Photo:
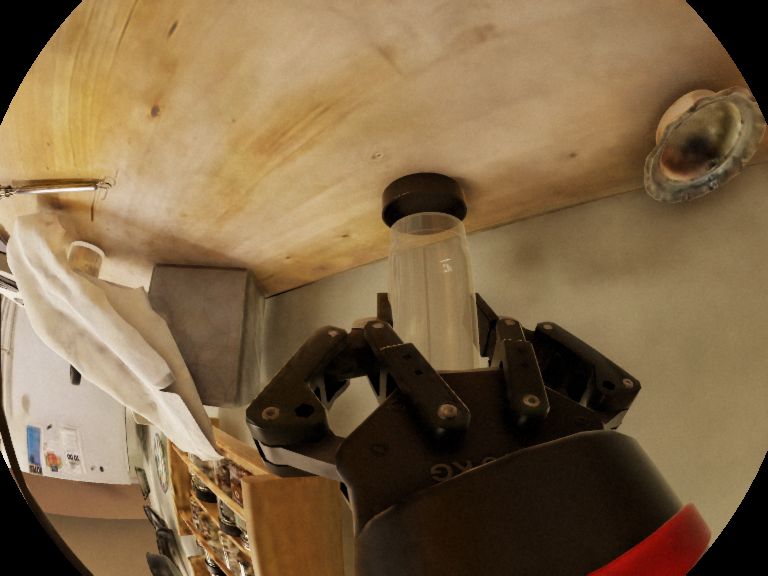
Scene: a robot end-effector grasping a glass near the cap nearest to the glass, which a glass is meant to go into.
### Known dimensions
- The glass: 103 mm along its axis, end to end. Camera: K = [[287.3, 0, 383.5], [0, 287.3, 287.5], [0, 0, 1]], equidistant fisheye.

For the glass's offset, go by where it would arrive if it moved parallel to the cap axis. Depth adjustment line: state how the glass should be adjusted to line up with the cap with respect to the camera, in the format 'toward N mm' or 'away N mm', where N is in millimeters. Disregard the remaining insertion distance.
toward 6.1 mm
